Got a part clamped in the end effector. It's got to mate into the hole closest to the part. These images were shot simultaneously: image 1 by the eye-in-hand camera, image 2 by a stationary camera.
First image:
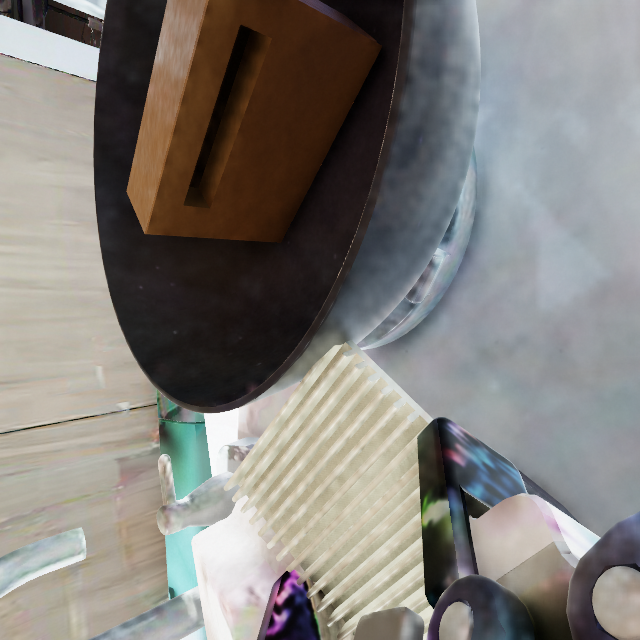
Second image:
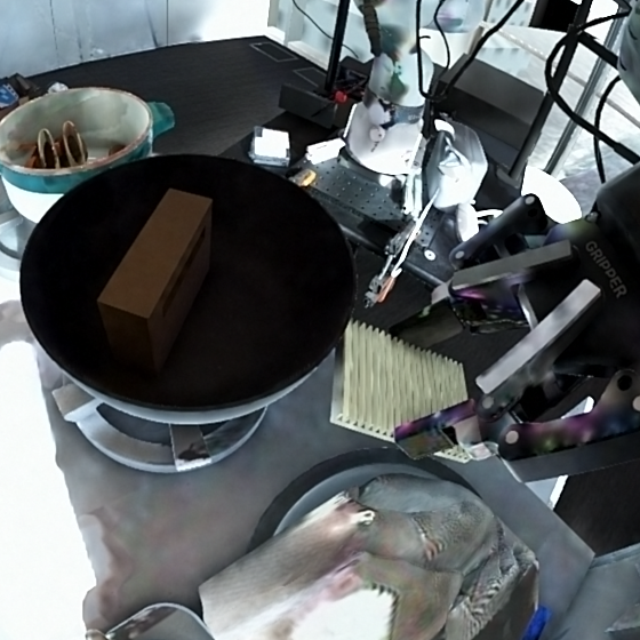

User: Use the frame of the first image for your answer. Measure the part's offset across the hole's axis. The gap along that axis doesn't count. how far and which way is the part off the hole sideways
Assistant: 27.3 mm left
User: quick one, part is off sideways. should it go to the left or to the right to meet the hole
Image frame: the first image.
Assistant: to the right
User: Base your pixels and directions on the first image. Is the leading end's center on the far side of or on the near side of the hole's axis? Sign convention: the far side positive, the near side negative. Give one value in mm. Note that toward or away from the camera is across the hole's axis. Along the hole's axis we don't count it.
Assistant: 18.6
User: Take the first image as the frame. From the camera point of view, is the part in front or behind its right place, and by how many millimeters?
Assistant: Behind, 18.6 mm
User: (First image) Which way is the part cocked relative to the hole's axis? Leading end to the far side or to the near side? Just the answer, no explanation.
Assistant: Near side
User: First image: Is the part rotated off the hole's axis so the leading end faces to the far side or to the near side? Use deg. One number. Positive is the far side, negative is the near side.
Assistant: -7
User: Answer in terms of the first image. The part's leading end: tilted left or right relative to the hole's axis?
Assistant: Left
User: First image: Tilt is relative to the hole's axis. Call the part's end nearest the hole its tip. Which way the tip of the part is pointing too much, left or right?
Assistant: It points too much to the left.
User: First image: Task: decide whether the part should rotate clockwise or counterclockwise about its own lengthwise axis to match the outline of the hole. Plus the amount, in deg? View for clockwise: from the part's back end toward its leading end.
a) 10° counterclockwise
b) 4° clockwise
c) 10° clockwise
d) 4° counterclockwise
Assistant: a
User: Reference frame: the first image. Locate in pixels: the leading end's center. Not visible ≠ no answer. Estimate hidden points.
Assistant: (279, 418)
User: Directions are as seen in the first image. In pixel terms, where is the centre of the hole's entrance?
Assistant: (222, 130)
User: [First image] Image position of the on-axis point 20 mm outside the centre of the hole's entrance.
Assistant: (247, 166)
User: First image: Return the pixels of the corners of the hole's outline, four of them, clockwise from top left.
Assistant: (240, 24), (272, 38), (210, 208), (183, 205)
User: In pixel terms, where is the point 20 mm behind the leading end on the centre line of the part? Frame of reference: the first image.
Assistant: (332, 478)
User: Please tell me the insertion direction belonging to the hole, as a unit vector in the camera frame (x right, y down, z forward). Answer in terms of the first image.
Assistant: [-0.47, -0.74, 0.47]
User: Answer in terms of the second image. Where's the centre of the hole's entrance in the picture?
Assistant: (185, 269)
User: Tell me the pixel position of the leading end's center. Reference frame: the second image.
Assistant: (338, 364)
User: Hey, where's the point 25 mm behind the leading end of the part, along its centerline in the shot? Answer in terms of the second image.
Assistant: (383, 381)
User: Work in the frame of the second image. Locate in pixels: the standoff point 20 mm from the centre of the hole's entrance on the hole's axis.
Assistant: (221, 280)
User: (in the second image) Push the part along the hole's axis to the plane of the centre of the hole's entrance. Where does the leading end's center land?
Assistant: (159, 308)
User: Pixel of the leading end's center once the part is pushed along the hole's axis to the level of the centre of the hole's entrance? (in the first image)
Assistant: (175, 210)
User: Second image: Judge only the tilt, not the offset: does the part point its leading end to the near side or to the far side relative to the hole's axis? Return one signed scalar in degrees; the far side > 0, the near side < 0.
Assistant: -14
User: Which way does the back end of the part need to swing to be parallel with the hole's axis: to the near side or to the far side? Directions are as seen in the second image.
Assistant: Near side
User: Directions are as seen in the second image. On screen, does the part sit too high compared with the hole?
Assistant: No
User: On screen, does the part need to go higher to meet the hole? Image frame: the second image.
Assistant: Yes
